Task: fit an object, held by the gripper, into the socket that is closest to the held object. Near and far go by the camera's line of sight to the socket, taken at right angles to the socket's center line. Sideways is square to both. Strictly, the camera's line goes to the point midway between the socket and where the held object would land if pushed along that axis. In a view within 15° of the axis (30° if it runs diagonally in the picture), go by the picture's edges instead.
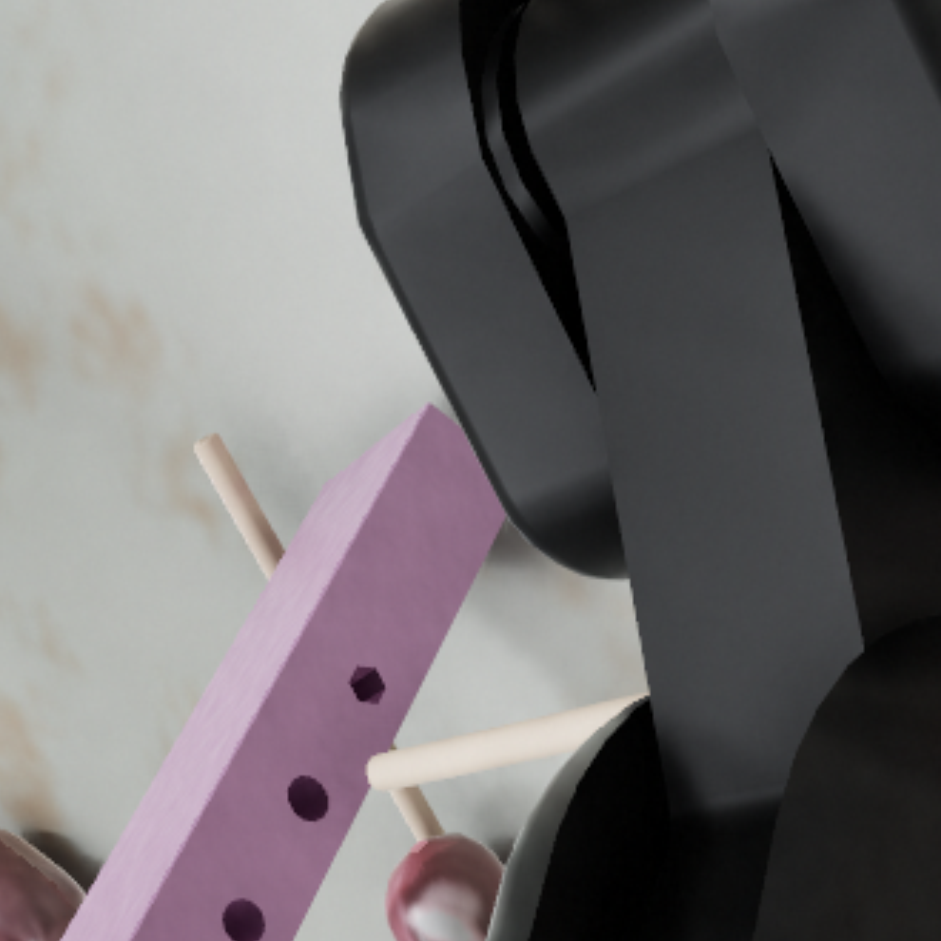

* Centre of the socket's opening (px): [308, 798]
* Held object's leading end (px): [378, 773]
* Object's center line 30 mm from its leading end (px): [558, 728]
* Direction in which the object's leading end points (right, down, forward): [-0.65, 0.23, 0.73]
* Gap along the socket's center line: 15 mm
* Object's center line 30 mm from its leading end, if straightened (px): [529, 685]
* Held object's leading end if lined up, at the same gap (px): [374, 759]
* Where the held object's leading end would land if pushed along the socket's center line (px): [311, 812]
